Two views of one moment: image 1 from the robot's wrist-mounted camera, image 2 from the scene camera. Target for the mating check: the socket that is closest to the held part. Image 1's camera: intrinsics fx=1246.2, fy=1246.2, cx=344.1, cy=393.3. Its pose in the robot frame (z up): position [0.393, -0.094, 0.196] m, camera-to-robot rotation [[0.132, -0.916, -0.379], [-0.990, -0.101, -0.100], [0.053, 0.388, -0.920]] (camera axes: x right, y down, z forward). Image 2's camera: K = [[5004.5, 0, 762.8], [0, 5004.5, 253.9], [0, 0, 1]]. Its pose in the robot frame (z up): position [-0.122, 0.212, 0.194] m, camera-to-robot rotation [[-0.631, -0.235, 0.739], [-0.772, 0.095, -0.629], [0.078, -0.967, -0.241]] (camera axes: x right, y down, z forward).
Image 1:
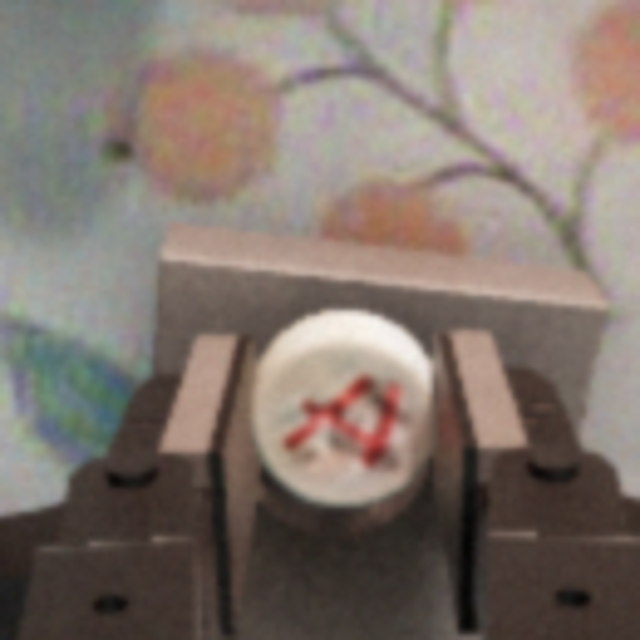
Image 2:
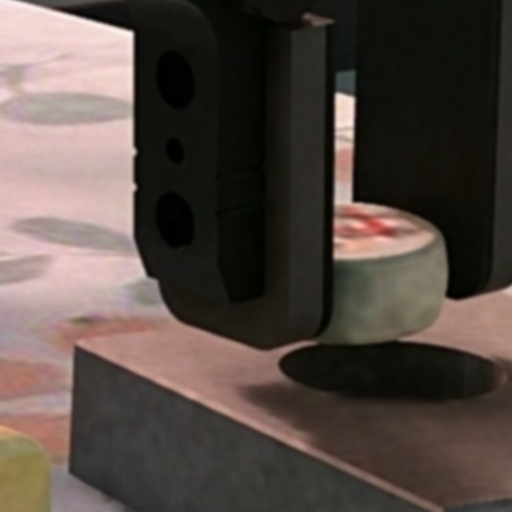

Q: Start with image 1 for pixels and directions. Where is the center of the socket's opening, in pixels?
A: [337, 453]

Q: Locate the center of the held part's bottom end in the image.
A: [344, 393]

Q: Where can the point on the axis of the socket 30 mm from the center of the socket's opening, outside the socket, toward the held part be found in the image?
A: [349, 565]

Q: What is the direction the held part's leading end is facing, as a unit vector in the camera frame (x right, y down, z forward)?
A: [0.00, -0.41, 0.91]

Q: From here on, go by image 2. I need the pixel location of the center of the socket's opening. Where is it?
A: [392, 370]

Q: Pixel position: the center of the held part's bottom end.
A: [336, 314]

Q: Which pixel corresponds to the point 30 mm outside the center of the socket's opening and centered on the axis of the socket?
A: [408, 112]

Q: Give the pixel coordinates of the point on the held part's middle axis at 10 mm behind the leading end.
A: [339, 230]

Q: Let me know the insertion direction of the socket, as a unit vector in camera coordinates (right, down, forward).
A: [-0.08, 0.97, 0.24]

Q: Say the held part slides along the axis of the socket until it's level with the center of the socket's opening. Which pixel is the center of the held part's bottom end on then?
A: [334, 347]

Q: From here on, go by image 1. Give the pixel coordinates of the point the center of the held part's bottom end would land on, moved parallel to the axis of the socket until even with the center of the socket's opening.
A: [343, 382]

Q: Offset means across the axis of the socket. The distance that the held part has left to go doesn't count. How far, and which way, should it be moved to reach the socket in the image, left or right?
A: 2.0 mm left

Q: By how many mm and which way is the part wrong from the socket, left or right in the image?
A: 2.0 mm right

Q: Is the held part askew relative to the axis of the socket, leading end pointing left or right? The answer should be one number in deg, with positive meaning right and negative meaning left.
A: 3.3

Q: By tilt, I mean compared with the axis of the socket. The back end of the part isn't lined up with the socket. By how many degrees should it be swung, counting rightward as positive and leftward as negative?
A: +3.3°

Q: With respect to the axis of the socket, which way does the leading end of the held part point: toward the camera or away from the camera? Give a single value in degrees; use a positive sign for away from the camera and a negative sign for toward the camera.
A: -1.1

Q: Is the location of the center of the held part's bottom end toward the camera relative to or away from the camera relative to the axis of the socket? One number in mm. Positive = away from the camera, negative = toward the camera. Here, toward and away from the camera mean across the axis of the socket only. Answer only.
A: -10.5

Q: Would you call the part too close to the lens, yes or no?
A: Yes

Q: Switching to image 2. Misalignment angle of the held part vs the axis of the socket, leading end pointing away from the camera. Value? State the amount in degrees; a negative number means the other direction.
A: 3.3
